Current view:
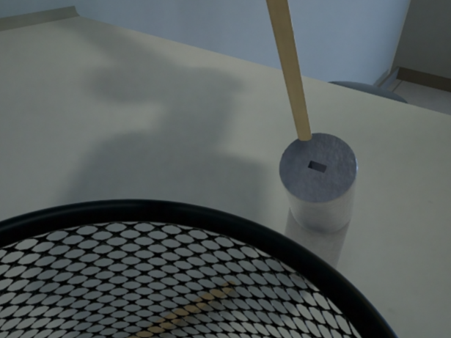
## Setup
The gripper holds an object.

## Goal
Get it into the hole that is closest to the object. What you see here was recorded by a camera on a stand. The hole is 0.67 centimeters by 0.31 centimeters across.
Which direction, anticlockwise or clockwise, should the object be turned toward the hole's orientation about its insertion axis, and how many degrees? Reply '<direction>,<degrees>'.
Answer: clockwise,25
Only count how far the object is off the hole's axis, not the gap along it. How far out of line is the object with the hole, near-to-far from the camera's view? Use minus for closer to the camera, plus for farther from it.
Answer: +5.4 mm
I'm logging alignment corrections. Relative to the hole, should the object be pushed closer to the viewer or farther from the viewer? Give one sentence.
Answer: It should be pushed closer to the viewer.
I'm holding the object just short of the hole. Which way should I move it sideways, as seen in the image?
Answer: Right.
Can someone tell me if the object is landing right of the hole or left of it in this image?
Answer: It's landing left of it.
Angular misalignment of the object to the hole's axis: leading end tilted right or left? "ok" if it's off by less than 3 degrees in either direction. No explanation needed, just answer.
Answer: ok
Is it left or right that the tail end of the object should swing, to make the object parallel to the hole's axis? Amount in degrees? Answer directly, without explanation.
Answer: 1 degree right
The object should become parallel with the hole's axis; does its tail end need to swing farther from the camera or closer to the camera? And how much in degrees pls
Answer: 2 degrees closer
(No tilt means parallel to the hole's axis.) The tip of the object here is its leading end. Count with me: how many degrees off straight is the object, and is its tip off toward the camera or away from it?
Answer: 2 degrees, toward the camera.
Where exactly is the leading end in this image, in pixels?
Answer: (305, 139)
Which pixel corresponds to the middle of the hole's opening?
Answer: (317, 166)
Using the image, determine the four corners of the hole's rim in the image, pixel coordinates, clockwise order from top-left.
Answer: (310, 160), (327, 166), (324, 173), (307, 167)
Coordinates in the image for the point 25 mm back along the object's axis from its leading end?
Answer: (297, 101)
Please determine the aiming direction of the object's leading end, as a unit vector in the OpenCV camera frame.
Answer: [0.25, 0.42, 0.87]
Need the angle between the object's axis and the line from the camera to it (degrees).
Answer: 29
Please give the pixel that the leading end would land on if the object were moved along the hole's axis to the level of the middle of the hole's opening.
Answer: (308, 155)
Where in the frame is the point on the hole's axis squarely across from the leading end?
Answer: (315, 151)
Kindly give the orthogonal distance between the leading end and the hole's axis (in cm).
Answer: 0.61
